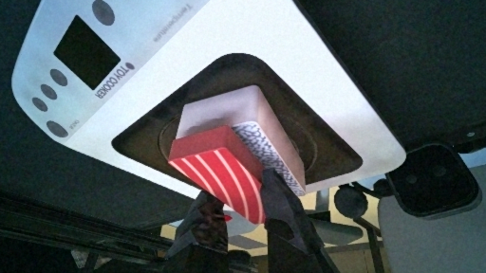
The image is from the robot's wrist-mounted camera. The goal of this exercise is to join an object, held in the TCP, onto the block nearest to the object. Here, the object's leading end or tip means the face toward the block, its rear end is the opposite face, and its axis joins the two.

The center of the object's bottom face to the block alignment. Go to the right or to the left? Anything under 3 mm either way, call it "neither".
neither
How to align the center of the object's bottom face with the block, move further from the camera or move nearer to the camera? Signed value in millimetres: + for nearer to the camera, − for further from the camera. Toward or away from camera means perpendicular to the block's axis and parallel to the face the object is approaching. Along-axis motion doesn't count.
-2.4
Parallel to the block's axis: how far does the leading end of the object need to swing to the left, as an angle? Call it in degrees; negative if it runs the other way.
-0.5
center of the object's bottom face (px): (244, 175)
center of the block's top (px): (249, 172)
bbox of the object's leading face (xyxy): [171, 123, 295, 207]
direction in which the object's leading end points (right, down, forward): [0.05, -0.81, 0.59]
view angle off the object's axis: 62.5°
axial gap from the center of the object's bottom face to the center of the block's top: 3.2 mm
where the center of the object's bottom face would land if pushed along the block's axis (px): (244, 169)
